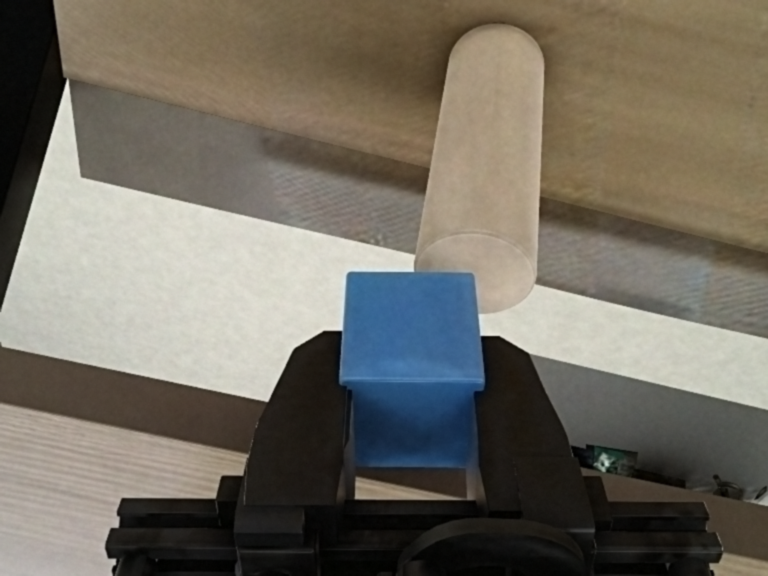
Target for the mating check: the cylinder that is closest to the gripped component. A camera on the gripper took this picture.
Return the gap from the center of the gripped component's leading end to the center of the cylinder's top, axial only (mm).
20.1 mm
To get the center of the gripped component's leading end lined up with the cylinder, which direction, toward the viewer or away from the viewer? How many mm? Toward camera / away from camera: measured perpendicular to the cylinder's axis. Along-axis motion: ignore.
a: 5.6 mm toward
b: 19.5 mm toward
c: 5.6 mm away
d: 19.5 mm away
c
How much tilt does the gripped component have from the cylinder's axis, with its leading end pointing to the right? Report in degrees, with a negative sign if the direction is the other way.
-8
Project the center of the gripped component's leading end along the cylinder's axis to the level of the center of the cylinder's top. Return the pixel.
(419, 253)
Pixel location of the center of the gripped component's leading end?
(409, 317)
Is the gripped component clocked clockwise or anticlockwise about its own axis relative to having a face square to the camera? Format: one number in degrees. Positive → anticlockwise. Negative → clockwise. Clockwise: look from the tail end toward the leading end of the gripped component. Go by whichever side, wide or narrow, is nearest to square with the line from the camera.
-2
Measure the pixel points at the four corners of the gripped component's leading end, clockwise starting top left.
(346, 269), (474, 271), (465, 360), (349, 359)
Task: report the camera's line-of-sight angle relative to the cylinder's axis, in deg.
47°
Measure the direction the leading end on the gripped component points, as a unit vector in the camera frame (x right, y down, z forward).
[0.01, -0.69, 0.72]
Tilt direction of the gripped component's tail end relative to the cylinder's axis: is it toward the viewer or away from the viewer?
Toward
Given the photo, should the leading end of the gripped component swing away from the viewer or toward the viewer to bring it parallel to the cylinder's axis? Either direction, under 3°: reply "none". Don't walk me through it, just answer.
Toward
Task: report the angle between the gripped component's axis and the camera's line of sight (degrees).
46°
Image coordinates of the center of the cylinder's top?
(474, 276)
